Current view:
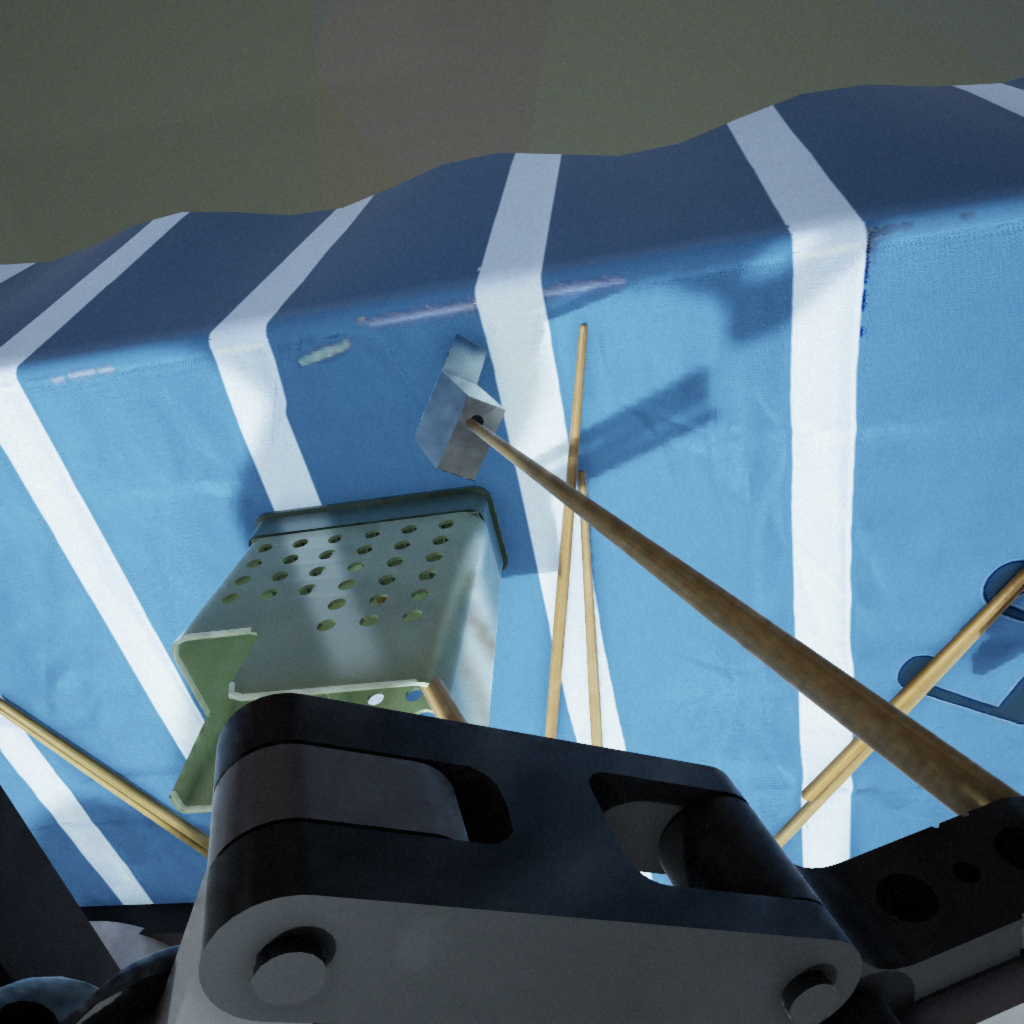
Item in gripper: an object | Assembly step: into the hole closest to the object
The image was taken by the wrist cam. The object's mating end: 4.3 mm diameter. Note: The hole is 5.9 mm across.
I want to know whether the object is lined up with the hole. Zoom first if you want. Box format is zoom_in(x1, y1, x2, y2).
zoom_in(420, 380, 520, 480)
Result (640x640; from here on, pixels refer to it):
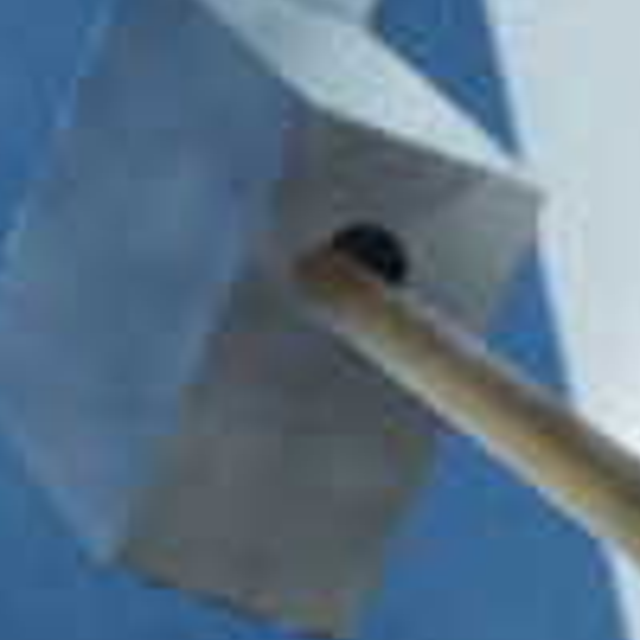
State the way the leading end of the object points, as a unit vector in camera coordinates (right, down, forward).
[-0.38, -0.34, 0.86]
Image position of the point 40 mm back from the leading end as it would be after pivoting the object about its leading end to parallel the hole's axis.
(533, 495)
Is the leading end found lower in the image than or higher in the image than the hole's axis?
Higher
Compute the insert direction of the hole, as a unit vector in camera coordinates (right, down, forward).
[-0.34, -0.40, 0.85]
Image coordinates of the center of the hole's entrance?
(361, 271)
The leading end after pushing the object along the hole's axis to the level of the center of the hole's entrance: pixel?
(298, 255)
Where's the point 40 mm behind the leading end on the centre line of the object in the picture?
(560, 452)
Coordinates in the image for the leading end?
(310, 267)
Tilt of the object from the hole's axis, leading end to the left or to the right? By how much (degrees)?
Left, 2.3°
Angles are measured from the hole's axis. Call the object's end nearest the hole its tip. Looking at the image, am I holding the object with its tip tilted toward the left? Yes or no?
Yes
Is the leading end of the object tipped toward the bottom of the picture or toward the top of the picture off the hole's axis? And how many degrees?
Down, 3.2°
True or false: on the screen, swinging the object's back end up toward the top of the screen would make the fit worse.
True
